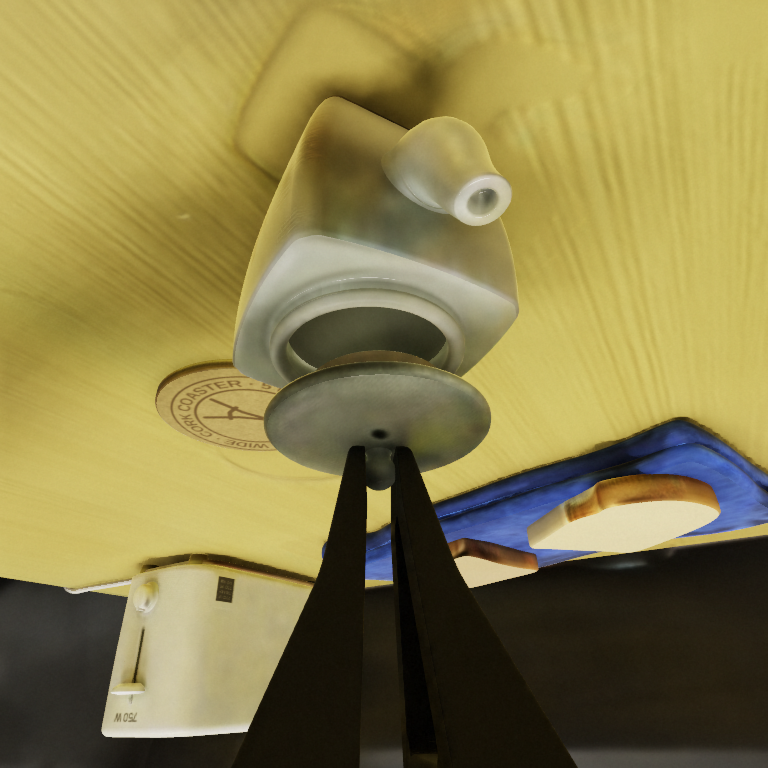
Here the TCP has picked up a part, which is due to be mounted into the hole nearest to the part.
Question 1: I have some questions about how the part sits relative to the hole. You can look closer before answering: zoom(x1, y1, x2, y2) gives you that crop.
zoom(190, 280, 530, 620)
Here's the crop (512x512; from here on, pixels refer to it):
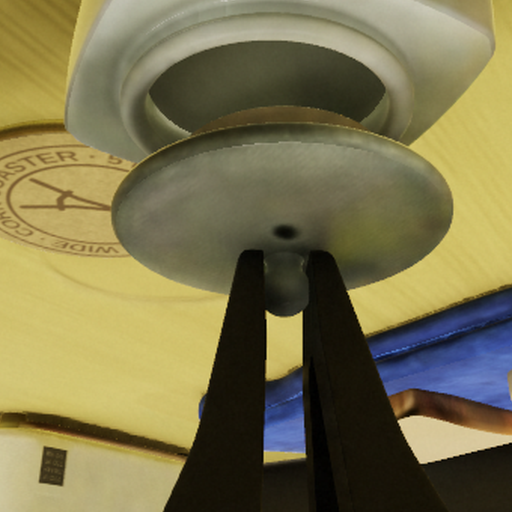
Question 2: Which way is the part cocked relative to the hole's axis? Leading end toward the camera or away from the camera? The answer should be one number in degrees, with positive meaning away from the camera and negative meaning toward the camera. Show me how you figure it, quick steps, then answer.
Leading end at (281, 167)
20 mm back along its center line: (284, 274)
If it were straight, that would be at (283, 275)
The difference has a component of 1.2 px toward the camera
At about 2.48 px/mm, that's 1.2 / 2.48 = 0.5 mm
Its back end leans asin(0.5 / 20) = 1° that way, so its leading end points away from the camera
=> 1
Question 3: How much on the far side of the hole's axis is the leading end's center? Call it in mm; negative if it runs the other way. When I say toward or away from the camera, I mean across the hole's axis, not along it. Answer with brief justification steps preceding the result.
Leading end at (281, 167), hole at (268, 122)
Gap along the axis ≈ 3.2 mm
Pushed straight in, it lands at (281, 151)
Its miss has a component of 28.6 px away from the camera
Scale that way ≈ 3.21 px/mm
Offset = 28.6 / 3.21 = 8.9 mm
=> 8.9
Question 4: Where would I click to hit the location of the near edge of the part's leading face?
(281, 103)
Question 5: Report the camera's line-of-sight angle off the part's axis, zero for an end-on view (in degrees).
58 degrees
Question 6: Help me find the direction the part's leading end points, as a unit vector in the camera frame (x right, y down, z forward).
[-0.03, -0.84, 0.54]
